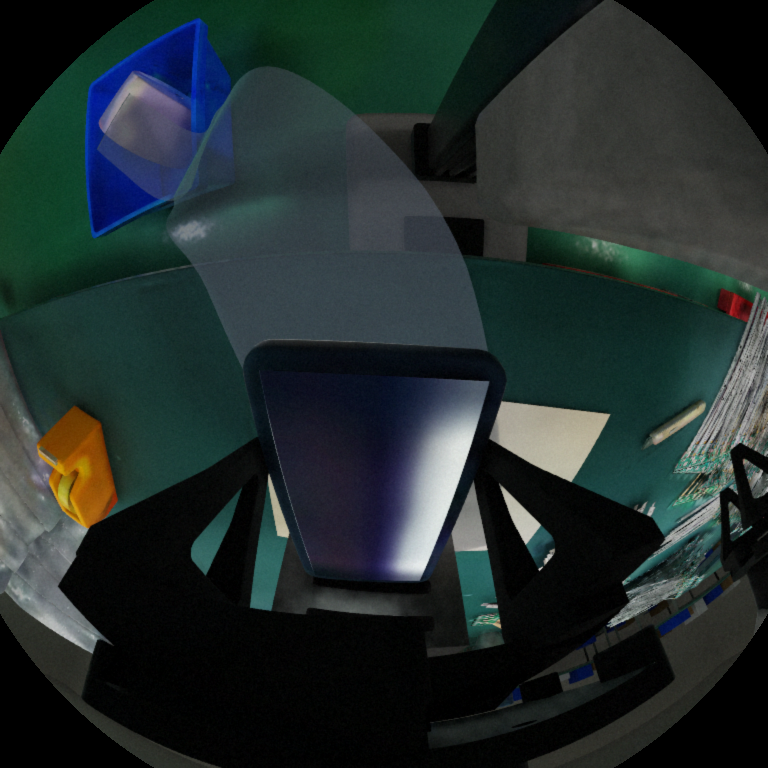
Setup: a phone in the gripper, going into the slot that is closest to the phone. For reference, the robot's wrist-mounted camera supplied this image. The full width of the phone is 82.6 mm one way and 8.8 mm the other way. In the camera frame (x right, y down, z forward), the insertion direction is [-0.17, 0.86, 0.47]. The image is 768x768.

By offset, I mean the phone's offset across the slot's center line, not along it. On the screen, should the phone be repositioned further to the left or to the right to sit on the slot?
It should be repositioned further to the right.
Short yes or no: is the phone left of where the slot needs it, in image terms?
Yes
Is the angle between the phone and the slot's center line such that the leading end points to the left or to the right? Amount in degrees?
right, 6°
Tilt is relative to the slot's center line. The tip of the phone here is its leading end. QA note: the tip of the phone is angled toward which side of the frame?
Right
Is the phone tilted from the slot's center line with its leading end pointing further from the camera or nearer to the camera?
further
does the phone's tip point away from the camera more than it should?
yes
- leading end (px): [367, 577]
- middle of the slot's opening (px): [372, 584]
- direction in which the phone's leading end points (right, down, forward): [-0.05, 0.84, 0.55]
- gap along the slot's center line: 12.1 mm
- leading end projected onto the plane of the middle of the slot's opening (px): [365, 583]
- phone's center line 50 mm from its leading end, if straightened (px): [379, 540]
